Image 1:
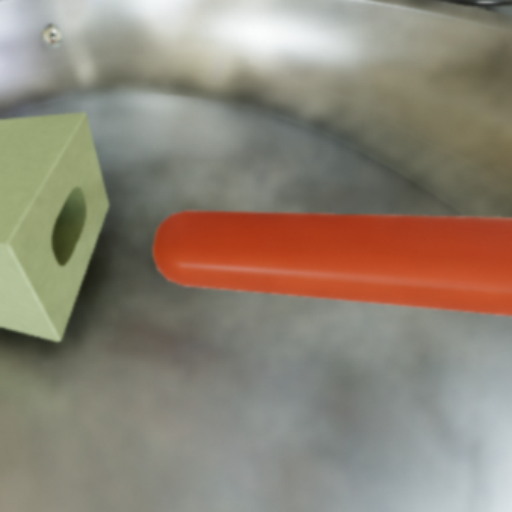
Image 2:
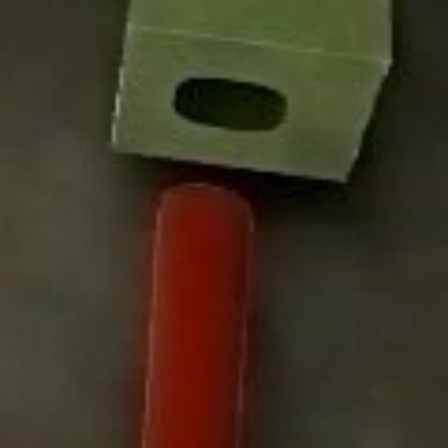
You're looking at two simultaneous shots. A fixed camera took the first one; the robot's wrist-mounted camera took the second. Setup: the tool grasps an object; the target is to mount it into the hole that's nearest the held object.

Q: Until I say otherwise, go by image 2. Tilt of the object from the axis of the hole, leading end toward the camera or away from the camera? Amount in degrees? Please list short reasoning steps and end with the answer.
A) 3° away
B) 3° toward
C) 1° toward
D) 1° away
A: If it were straight, the object would be seen about 51° from end-on
It's seen about 48° from end-on
Its tail end leans 51 - 48 = 3° toward the camera, so its leading end points away from the camera
Answer: A
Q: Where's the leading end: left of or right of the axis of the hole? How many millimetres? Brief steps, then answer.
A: Leading end at (206, 192), hole at (230, 105)
Gap along the axis ≈ 20.6 mm
Pushed straight in, it lands at (213, 105)
Its miss has a component of 16.7 px left
Scale that way ≈ 5.44 px/mm
Offset = 16.7 / 5.44 = 3.1 mm
Answer: left, 3.1 mm
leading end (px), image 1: (156, 244)
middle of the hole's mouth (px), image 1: (70, 224)
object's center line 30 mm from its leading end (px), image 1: (339, 255)
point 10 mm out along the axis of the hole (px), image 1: (110, 227)
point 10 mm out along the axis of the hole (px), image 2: (227, 146)
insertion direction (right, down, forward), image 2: [0.10, -0.81, 0.58]
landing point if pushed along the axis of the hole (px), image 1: (67, 235)
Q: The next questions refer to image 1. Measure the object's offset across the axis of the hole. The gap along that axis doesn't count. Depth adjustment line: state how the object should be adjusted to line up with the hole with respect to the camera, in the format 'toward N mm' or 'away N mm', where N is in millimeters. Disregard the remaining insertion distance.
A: away 1.4 mm
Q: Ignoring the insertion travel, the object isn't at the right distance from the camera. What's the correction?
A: Move it farther from the camera.
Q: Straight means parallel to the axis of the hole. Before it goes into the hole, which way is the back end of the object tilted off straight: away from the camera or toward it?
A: The back end is tilted 2° toward the camera.
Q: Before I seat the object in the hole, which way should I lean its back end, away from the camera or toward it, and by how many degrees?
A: Away from the camera, by 2 degrees.
